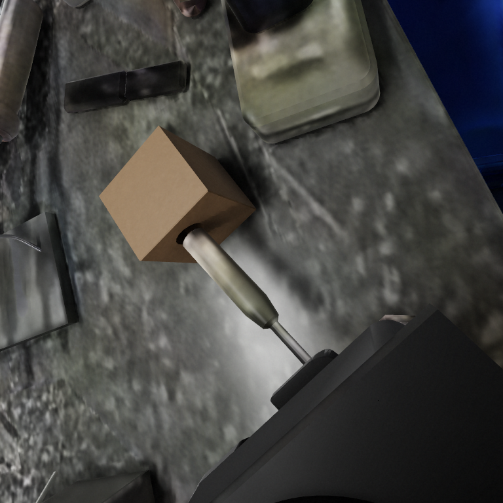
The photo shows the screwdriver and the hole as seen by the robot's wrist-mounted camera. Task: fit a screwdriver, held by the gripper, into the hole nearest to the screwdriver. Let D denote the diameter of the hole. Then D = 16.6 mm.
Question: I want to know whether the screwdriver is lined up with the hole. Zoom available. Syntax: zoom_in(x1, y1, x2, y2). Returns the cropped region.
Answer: zoom_in(140, 210, 280, 350)
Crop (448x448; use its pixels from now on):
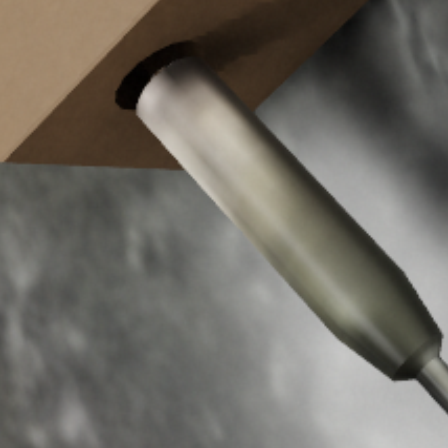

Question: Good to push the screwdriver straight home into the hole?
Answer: Not yet. Swing the screwdriver's tail end 7 deg to the left and 3 deg away from the viewer, pivoting on its leading end. Then guide it straight in.
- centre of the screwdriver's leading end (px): [164, 81]
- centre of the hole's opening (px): [160, 75]
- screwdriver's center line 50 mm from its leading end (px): [369, 304]
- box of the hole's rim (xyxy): [115, 40, 205, 110]
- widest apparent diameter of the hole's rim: 104 px
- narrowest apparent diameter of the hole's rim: 45 px
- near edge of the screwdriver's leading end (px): [153, 65]
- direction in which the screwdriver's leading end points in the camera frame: [-0.66, -0.67, 0.35]
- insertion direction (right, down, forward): [-0.58, -0.76, 0.31]
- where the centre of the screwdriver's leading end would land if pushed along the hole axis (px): [160, 75]
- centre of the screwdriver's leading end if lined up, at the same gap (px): [164, 81]
